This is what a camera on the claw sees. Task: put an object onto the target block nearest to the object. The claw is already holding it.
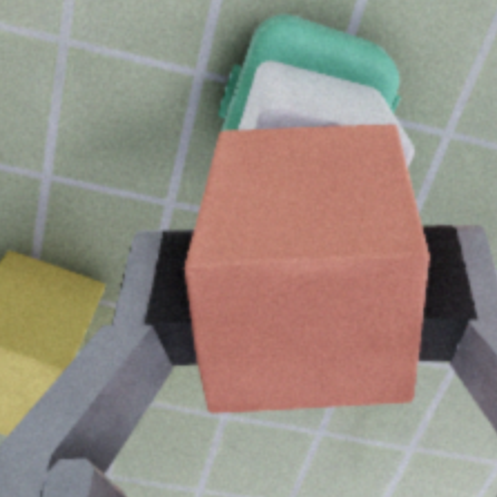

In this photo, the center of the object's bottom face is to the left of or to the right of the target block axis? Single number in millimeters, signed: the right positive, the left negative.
-1.9
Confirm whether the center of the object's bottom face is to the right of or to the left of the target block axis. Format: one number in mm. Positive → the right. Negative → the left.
-1.9
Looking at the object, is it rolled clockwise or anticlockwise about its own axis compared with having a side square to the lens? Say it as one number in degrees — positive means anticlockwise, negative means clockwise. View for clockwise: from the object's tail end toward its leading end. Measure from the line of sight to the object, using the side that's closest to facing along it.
-1
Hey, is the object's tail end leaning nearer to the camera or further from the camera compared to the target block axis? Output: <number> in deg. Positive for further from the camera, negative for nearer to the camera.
5
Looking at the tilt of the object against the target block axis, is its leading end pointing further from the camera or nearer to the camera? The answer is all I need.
nearer
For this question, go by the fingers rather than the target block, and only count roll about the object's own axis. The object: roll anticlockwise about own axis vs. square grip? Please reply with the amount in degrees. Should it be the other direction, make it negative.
0
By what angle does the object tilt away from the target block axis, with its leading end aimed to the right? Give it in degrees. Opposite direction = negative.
1
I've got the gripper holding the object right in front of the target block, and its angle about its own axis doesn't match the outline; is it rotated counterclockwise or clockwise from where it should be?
It's rotated 18° counterclockwise from where it should be.
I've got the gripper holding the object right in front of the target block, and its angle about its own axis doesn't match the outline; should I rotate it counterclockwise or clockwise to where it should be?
Rotate it 18° clockwise.
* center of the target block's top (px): [318, 189]
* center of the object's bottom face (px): [310, 195]
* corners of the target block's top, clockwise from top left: [262, 103], [420, 144], [367, 264], [222, 231]
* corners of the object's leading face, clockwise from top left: [219, 127], [397, 122], [388, 255], [234, 258]
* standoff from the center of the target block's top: 1.9 mm
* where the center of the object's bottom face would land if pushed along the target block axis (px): [309, 190]
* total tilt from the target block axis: 5 deg
